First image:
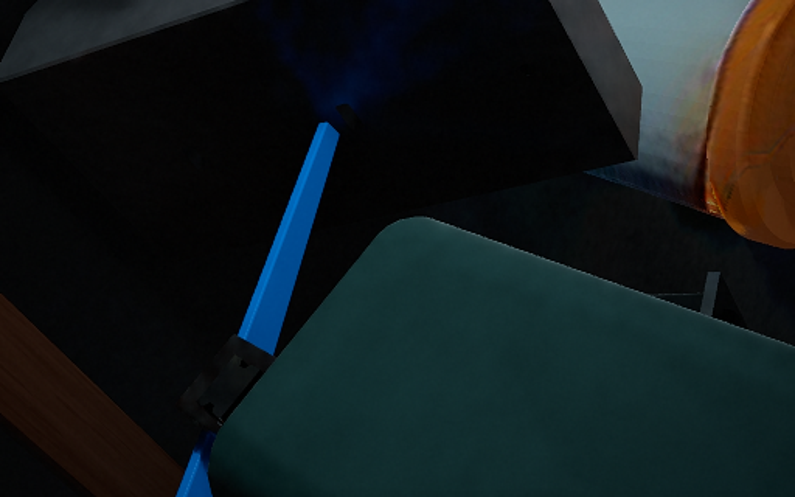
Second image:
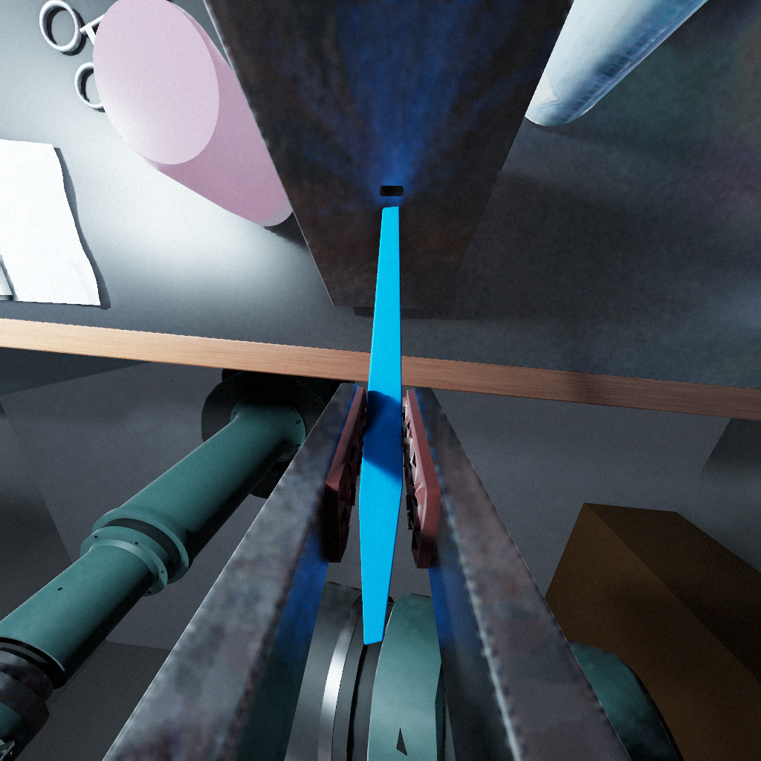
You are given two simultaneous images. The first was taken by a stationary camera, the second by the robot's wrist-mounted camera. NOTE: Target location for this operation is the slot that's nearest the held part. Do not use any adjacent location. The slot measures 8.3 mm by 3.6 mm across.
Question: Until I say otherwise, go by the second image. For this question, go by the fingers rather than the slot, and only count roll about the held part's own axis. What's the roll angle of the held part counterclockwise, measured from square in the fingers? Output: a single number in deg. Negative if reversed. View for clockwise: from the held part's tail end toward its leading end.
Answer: -1.5
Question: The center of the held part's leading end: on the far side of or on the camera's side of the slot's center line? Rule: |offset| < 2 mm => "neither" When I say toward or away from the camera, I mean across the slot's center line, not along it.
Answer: Far side
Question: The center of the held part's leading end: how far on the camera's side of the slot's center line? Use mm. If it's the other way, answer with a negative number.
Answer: -5.0
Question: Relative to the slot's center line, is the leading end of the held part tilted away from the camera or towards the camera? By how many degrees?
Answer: 5.0° towards
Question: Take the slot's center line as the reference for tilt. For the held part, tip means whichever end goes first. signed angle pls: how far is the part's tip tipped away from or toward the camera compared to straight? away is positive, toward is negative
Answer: -5.0°
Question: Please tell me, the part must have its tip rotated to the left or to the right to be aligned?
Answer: To the right.
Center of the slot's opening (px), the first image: (349,116)
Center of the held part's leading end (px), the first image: (330,127)
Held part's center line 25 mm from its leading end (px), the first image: (300,213)
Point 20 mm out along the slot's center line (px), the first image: (332,182)
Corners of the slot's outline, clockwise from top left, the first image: (334,106), (347,102), (365,127), (352,130)
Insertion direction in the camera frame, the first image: [0.16, -0.78, 0.61]
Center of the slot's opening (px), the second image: (391,191)
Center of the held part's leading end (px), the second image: (391,208)
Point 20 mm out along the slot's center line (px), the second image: (388,239)
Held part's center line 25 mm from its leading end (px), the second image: (388,272)
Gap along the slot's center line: 1.6 mm
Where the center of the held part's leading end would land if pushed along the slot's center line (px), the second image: (391,204)
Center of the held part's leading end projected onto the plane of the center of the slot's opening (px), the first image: (331,122)
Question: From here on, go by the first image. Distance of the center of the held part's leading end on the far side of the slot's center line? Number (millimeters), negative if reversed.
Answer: 3.4
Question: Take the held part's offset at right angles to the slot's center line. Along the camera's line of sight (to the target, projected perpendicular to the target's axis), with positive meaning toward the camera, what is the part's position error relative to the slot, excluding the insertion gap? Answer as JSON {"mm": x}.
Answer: {"mm": -3.4}
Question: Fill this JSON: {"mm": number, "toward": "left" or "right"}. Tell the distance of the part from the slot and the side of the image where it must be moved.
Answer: {"mm": 3.8, "toward": "right"}
